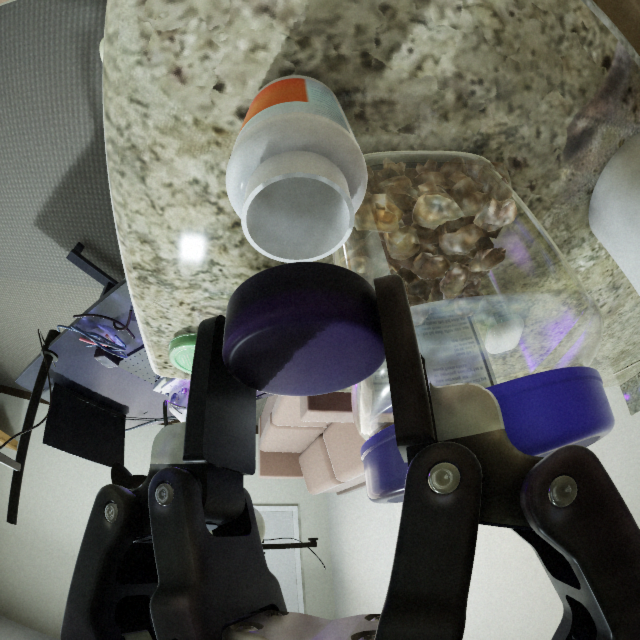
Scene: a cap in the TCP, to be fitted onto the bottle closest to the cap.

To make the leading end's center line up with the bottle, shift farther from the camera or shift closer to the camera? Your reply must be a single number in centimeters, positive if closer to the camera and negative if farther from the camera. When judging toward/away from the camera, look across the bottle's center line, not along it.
+0.95
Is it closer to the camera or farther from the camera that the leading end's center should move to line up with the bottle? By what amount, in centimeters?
0.95 cm closer
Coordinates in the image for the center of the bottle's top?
[298, 222]
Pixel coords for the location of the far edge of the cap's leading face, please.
[304, 354]
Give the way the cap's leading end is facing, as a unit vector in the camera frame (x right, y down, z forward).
[-0.09, -0.81, 0.59]
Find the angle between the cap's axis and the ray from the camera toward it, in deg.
53
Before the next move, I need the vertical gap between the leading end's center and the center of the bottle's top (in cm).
2.78
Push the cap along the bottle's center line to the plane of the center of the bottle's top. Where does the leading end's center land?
[300, 246]
